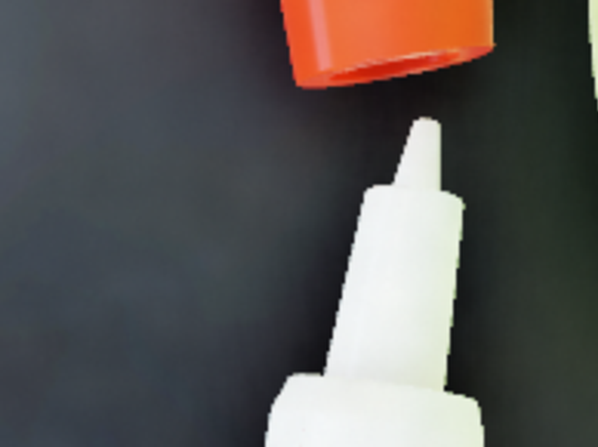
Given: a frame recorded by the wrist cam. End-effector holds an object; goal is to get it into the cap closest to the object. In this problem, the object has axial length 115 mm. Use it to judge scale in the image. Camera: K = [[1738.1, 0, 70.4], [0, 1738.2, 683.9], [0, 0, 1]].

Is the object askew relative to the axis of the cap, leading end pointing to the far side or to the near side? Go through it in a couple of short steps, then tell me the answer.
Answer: If it were straight, the object would be seen about 86° from end-on
It's seen about 78° from end-on
Its tail end leans 86 - 78 = 8° to the near side, so its leading end points to the far side
Final answer: Far side

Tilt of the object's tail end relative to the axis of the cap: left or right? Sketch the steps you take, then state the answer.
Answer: Leading end at [427, 120]
20 mm back along its center line: [387, 363]
If it were straight, that would be at [454, 363]
The difference has a component of 66.3 px left
At about 12.11 px/mm, that's 66.3 / 12.11 = 5.5 mm
Its tail end leans asin(5.5 / 20) = 16° that way, so its leading end points right
Final answer: Left
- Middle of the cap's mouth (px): [393, 67]
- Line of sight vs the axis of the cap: 84 degrees
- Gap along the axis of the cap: 4.6 mm
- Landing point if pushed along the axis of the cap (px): [420, 62]
